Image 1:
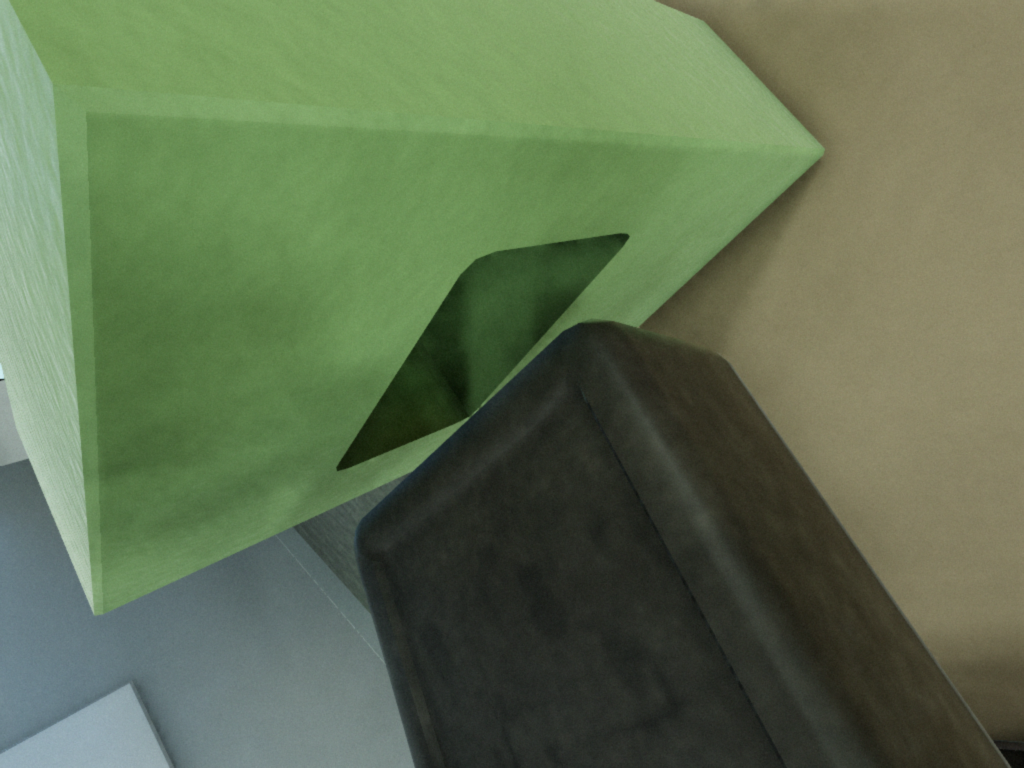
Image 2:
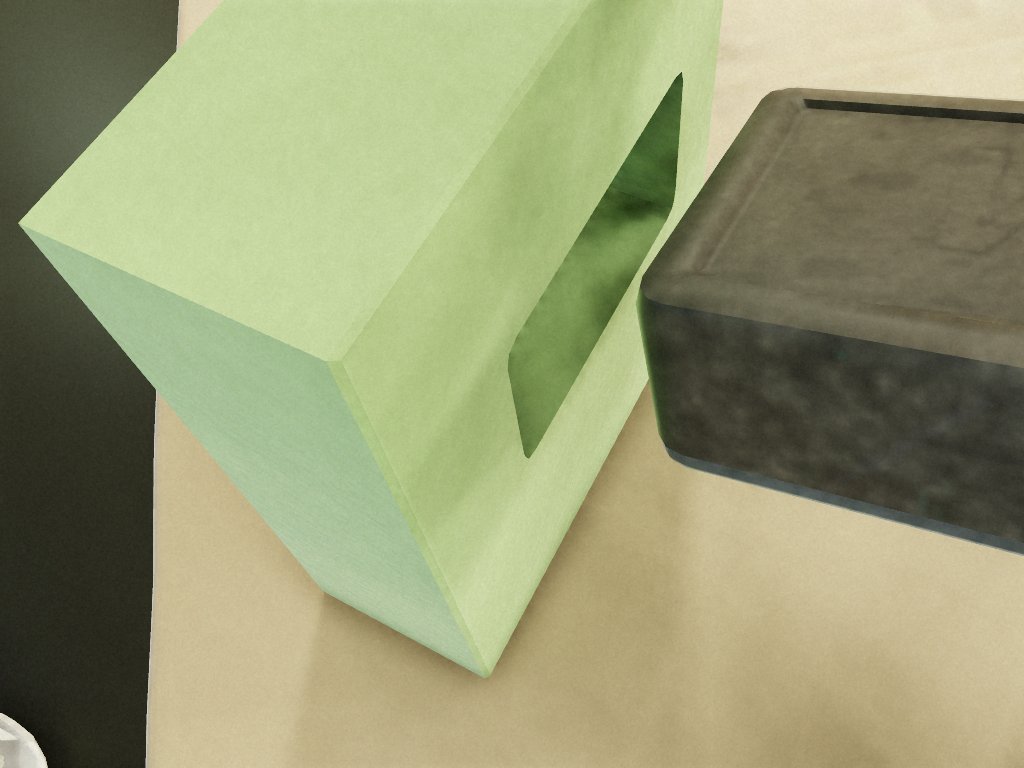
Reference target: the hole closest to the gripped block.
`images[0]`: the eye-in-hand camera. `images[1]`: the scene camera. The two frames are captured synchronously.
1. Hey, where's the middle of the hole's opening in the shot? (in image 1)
(470, 363)
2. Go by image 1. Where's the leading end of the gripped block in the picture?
(521, 434)
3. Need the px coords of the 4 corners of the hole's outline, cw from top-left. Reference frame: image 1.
(473, 254), (637, 230), (469, 417), (330, 475)
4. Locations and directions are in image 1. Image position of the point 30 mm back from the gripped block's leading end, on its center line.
(625, 658)
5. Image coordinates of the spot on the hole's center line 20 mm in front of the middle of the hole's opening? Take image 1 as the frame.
(544, 473)
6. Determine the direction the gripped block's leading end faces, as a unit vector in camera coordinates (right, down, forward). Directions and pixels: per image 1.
[-0.39, -0.82, 0.43]
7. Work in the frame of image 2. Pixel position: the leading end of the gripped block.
(710, 264)
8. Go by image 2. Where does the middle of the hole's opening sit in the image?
(603, 268)
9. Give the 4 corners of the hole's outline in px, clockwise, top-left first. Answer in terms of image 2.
(684, 62), (674, 206), (526, 466), (504, 355)
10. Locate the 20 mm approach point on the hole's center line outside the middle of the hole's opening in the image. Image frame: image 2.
(734, 317)
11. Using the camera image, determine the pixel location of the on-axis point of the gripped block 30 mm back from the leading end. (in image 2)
(939, 298)
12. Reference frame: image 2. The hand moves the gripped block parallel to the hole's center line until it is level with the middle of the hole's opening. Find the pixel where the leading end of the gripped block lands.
(617, 230)
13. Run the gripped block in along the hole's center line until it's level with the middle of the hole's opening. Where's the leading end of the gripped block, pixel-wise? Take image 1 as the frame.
(466, 352)
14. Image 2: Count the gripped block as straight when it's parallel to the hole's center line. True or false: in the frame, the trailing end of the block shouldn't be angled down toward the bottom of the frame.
False
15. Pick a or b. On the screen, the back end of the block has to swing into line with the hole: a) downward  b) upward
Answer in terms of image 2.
a
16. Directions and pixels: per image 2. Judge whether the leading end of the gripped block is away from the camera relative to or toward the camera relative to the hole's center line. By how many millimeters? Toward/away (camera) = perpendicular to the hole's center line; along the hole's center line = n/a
toward, 0.5 mm
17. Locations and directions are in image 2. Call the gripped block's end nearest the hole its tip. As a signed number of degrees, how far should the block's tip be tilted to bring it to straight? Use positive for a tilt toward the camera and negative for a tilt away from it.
+10°
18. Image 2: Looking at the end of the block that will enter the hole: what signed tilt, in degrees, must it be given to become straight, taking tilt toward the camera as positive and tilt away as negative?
10°
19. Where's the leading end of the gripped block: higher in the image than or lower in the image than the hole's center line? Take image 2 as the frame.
higher
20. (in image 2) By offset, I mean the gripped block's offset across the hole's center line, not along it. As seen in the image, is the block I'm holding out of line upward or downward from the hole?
upward
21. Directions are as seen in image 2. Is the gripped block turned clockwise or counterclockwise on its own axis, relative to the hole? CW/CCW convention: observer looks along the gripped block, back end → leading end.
clockwise
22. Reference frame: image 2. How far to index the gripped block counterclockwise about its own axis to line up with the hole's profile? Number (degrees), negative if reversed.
+12
